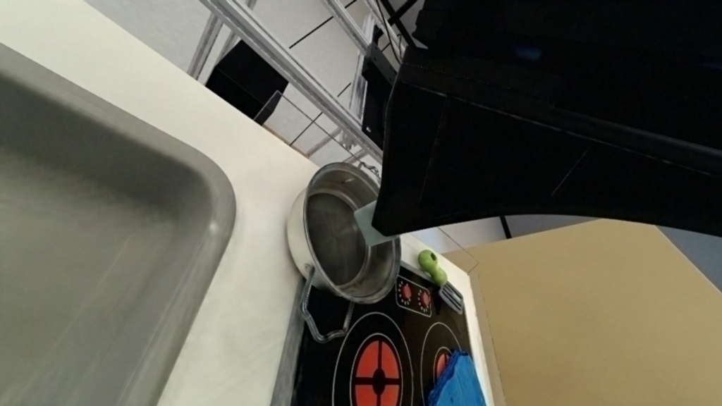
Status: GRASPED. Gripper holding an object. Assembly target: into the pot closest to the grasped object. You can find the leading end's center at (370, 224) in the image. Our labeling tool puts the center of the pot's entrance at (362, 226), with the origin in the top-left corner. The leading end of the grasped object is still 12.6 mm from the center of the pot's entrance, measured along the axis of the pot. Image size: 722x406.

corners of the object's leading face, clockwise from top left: (350, 213), (373, 203), (388, 234), (367, 248)
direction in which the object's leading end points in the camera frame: [-0.65, 0.35, 0.67]
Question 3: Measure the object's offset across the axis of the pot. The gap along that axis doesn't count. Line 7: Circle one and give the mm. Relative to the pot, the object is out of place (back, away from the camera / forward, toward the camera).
Forward, toward the camera, 6.6 mm
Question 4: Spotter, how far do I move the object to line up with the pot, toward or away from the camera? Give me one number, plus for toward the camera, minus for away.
-6.6 mm
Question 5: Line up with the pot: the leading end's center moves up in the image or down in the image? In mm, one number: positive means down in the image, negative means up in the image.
-0.4
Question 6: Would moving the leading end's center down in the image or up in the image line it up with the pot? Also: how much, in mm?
up, 0.4 mm
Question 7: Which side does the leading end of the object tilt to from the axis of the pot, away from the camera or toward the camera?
away
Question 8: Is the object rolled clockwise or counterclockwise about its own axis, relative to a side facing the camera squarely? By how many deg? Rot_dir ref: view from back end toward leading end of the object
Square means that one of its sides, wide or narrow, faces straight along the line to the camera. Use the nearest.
counterclockwise, 4 deg
